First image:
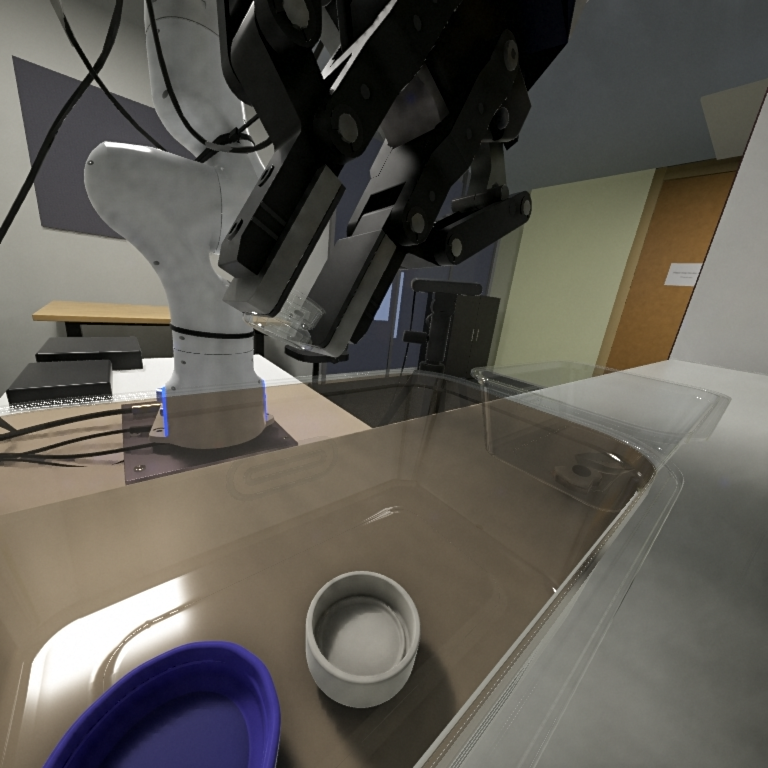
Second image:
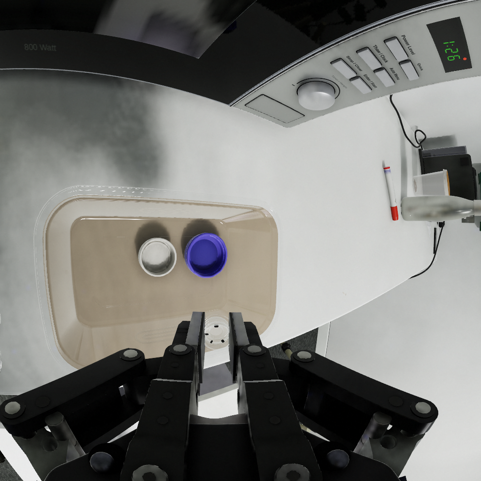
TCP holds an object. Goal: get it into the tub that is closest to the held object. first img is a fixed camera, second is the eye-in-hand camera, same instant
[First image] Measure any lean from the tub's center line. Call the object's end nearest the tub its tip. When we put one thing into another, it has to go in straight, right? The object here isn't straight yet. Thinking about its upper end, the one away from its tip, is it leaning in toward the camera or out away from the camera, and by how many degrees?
Out away from the camera, 16 degrees.
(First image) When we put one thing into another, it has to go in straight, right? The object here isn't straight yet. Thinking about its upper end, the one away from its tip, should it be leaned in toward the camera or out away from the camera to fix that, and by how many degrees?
In toward the camera, 16 degrees.
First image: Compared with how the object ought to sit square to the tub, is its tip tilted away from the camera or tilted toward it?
Toward it
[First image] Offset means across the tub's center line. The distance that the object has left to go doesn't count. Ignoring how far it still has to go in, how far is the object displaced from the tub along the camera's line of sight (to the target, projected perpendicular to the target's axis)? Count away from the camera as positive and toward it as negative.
+15.1 mm
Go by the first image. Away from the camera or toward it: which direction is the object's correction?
Toward the camera.
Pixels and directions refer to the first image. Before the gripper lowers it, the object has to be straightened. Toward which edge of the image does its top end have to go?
Left
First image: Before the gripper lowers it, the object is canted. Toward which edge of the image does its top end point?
Right
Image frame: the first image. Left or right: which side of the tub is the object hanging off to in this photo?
left
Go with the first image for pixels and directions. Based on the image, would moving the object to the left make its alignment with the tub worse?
Yes
